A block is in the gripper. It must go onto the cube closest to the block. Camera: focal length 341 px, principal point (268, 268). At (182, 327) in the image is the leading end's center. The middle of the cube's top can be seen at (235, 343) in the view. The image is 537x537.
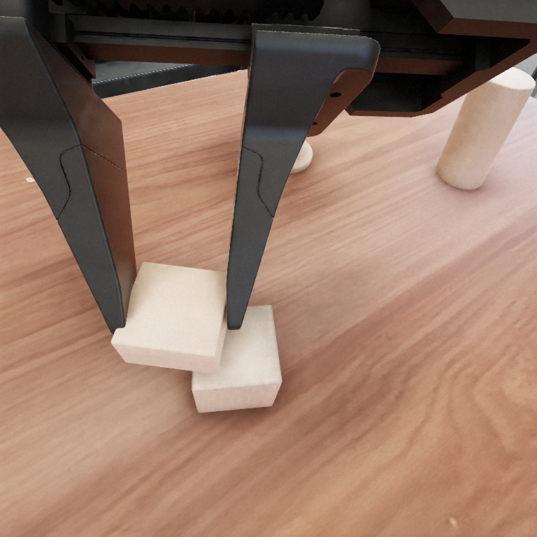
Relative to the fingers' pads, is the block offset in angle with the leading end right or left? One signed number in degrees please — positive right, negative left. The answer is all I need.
0.1

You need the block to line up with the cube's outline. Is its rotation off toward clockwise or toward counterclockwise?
It's off toward clockwise.

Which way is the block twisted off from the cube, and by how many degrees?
Clockwise, 12.1°

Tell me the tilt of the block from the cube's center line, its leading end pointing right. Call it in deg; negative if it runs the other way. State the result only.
0.3

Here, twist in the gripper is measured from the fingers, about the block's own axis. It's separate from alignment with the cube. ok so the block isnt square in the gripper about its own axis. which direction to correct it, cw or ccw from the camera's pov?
ccw

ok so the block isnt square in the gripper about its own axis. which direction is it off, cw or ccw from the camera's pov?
cw

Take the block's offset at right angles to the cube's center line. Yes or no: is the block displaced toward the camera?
No

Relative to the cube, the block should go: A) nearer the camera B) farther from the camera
A

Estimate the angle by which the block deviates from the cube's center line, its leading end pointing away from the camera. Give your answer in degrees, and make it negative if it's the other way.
1.0

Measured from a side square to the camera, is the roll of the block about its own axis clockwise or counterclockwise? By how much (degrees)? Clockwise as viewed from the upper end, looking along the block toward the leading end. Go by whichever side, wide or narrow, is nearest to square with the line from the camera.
clockwise, 28.0°
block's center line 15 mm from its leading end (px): (176, 305)
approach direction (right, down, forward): [-0.08, 0.59, 0.80]
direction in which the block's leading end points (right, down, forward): [-0.08, 0.58, 0.81]
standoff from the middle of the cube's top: 4 mm
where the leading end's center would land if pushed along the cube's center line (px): (183, 332)
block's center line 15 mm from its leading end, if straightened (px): (176, 304)
